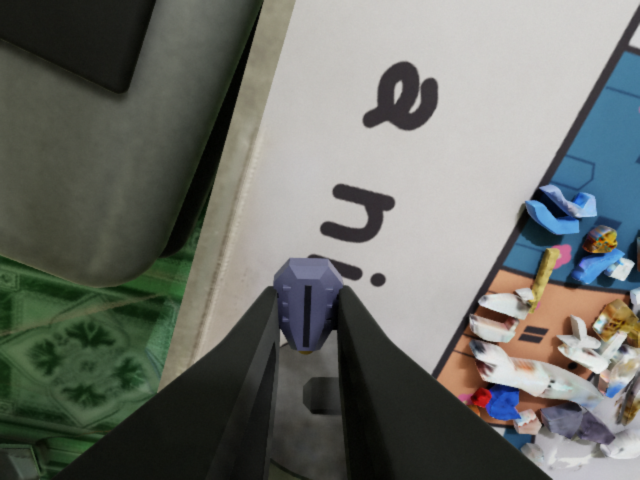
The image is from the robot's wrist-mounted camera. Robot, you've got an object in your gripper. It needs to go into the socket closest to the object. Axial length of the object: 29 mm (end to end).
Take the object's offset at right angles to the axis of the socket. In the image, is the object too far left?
Yes

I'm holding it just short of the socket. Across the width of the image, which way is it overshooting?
To the left.

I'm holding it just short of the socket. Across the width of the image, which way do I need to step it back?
To the right.

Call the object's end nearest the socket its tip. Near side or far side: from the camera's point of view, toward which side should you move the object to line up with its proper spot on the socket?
Far side

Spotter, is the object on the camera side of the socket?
Yes

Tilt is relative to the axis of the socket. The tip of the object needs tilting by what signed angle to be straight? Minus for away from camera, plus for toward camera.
+3.0°
